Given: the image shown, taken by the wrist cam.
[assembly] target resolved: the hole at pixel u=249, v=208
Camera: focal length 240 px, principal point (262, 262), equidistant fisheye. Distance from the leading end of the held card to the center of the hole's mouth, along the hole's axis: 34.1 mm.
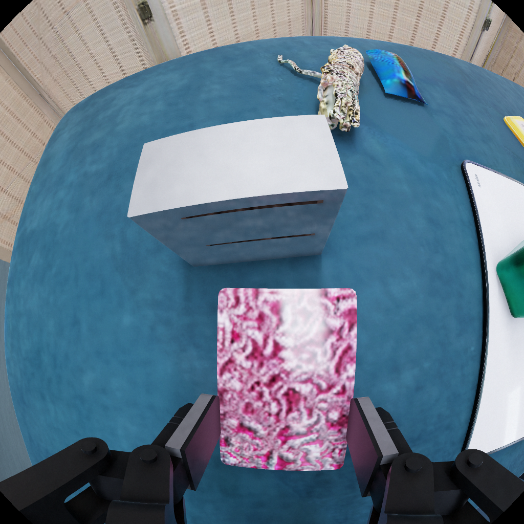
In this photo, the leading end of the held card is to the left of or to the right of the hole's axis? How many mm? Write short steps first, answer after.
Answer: Leading end at (287, 288), hole at (249, 208)
Gap along the axis ≈ 34.1 mm
Pushed straight in, it lands at (279, 212)
Its miss has a component of 29.7 px right
Scale that way ≈ 2.32 px/mm
Offset = 29.7 / 2.32 = 12.8 mm
Final answer: 12.8 mm right
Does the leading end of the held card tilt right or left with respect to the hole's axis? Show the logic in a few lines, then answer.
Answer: Leading end at (287, 288)
50 mm back along its center line: (284, 407)
If it were straight, that would be at (296, 412)
The difference has a component of 11.2 px left
At about 2.5 px/mm, that's 11.2 / 2.5 = 4.5 mm
Its rear end leans asin(4.5 / 50) = 5° that way, so its leading end points right
Final answer: Right
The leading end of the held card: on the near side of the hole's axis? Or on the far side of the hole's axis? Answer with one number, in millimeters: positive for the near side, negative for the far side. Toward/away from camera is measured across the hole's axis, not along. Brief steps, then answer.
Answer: Leading end at (287, 288), hole at (249, 208)
Gap along the axis ≈ 34.1 mm
Pushed straight in, it lands at (279, 212)
Its miss has a component of 6.0 px to the far side
Scale that way ≈ 1.11 px/mm
Offset = 6.0 / 1.11 = 5.4 mm
Final answer: -5.4
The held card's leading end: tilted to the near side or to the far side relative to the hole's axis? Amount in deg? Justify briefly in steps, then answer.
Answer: Leading end at (287, 288)
50 mm back along its center line: (284, 407)
If it were straight, that would be at (296, 412)
The difference has a component of 4.4 px to the far side
At about 0.77 px/mm, that's 4.4 / 0.77 = 5.7 mm
Its rear end leans asin(5.7 / 50) = 7° that way, so its leading end points to the near side
Final answer: 7 deg to the near side
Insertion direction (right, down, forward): [-0.07, -0.96, 0.29]
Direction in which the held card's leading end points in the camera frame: [0.02, -0.98, 0.17]
